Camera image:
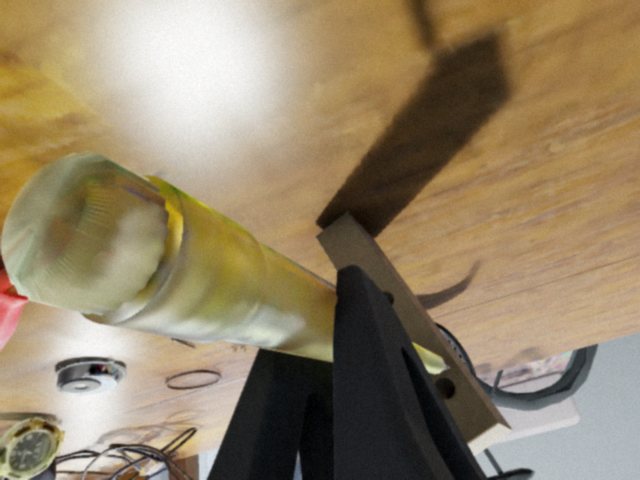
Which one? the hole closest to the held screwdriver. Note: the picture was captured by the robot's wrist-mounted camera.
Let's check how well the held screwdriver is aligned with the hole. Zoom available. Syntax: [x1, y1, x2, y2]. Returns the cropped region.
[390, 320, 490, 420]
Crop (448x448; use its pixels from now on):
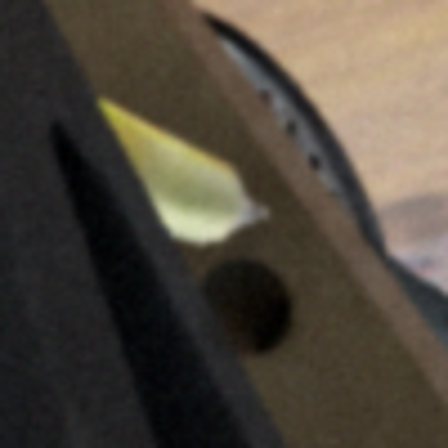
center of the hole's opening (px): [243, 307]
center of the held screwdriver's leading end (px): [251, 218]
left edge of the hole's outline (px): [195, 310]
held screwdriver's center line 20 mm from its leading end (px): [185, 193]
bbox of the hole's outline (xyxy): [195, 258, 291, 357]
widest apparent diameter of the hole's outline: 101 px
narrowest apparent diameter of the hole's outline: 94 px
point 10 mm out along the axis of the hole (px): [207, 286]
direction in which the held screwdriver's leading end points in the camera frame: [0.45, 0.31, 0.84]
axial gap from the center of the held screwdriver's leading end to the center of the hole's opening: 1.4 mm
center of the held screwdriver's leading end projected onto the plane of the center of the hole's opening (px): [256, 221]
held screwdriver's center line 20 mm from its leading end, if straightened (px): [177, 165]
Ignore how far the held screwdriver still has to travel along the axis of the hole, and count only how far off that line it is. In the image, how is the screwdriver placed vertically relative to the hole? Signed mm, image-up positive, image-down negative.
+6.1 mm
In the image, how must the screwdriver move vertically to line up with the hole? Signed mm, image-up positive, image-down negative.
-6.1 mm
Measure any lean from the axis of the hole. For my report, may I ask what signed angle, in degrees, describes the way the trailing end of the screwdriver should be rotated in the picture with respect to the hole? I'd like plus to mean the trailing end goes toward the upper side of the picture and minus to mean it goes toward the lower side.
+5°
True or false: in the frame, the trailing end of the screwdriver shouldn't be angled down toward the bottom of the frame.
True
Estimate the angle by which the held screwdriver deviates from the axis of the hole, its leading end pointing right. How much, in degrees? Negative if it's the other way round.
-1
